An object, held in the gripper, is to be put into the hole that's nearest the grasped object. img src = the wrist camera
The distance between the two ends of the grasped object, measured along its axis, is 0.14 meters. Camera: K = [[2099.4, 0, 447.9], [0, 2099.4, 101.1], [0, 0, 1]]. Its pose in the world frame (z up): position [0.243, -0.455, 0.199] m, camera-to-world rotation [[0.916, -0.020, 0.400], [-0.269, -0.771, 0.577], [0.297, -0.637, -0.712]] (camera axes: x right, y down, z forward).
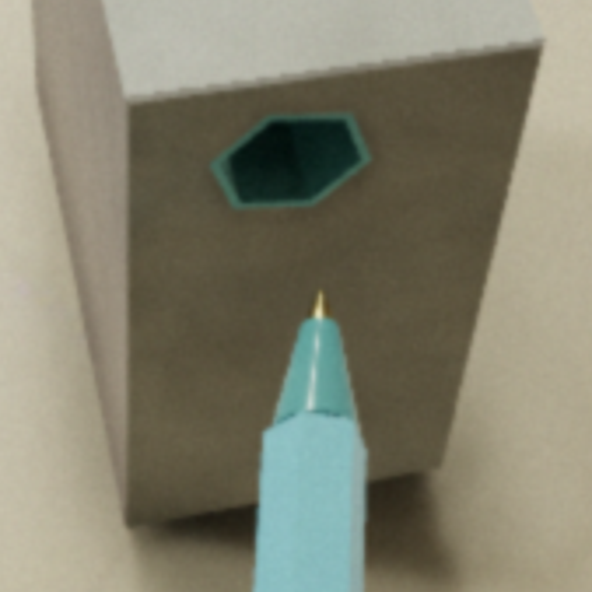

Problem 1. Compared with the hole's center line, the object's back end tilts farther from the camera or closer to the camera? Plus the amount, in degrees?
closer, 7 deg
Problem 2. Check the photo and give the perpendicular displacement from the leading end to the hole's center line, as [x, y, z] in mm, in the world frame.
[2.6, 0.0, -4.3]
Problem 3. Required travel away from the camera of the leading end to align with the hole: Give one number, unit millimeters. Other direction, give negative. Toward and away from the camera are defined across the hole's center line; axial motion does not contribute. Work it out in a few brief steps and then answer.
Leading end at (321, 292), hole at (291, 161)
Gap along the axis ≈ 16.5 mm
Pushed straight in, it lands at (275, 131)
Its miss has a component of 33.9 px closer to the camera
Scale that way ≈ 6.8 px/mm
Offset = 33.9 / 6.8 = 5.0 mm
Final answer: 5.0
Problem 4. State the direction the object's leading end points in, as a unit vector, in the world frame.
[0.28, 0.96, -0.01]
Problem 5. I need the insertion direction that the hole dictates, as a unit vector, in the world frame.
[0.00, 1.00, 0.00]
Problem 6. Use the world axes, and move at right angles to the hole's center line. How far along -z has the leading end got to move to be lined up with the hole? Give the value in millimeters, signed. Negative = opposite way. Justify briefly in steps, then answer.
Move right ≈ 0.6 mm, along [0.92, 0.00, 0.40]
Move farther from the camera ≈ 5.0 mm, along [0.40, 0.00, -0.92]
z: 0.6 × 0.4 + 5.0 × -0.92 = -4.4 mm
Final answer: 4.4
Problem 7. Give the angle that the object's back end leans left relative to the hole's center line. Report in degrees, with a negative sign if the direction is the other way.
14
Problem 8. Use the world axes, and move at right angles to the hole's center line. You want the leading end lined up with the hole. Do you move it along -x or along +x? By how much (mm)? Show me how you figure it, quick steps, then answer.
Move right ≈ 0.6 mm, along [0.92, 0.00, 0.40]
Move farther from the camera ≈ 5.0 mm, along [0.40, 0.00, -0.92]
x: 0.6 × 0.92 + 5.0 × 0.4 = 2.6 mm
Final answer: +x, 2.6 mm
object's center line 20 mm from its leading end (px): (312, 510)
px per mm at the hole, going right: 11.6
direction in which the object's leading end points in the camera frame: [-0.01, -0.74, 0.68]
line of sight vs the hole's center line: 55 deg
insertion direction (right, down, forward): [-0.27, -0.77, 0.58]
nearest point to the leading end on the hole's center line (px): (337, 321)
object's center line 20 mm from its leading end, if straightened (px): (384, 514)
